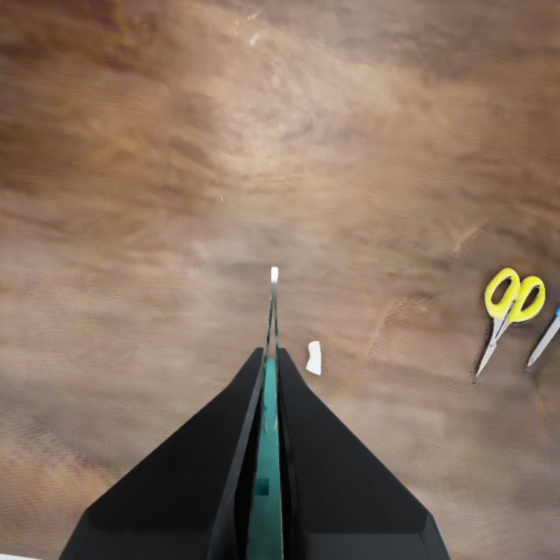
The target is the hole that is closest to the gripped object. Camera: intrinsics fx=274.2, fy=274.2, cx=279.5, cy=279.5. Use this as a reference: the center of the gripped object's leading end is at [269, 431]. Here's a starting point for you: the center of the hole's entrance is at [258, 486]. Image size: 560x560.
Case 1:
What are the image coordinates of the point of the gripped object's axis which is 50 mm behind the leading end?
[271, 343]
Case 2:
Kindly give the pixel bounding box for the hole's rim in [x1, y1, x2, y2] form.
[246, 478, 268, 495]
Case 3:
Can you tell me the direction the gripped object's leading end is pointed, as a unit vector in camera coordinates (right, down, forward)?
[-0.04, 0.91, 0.41]
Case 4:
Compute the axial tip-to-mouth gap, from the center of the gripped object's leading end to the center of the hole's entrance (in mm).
29.2 mm
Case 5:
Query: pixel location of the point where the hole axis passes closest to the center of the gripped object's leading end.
[260, 434]
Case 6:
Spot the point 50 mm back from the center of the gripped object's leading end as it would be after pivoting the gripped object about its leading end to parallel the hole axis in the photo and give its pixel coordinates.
[273, 330]
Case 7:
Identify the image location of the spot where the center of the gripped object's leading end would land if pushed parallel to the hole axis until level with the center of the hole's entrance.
[267, 483]
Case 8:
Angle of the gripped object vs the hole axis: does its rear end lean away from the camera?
No
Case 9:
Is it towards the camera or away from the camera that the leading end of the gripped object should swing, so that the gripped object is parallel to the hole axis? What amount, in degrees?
Towards, 11 deg
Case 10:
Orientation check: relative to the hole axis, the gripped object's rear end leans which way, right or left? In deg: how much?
Left, 1 deg
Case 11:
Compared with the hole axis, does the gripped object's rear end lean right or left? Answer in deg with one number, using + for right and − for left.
-1
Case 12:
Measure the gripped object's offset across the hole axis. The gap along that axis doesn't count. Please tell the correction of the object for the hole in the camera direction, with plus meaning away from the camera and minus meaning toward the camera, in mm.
-1.8 mm
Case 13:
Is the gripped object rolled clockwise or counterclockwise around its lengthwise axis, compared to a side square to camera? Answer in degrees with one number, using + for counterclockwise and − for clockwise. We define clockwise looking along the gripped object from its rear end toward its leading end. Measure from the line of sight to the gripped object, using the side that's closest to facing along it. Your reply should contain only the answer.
1
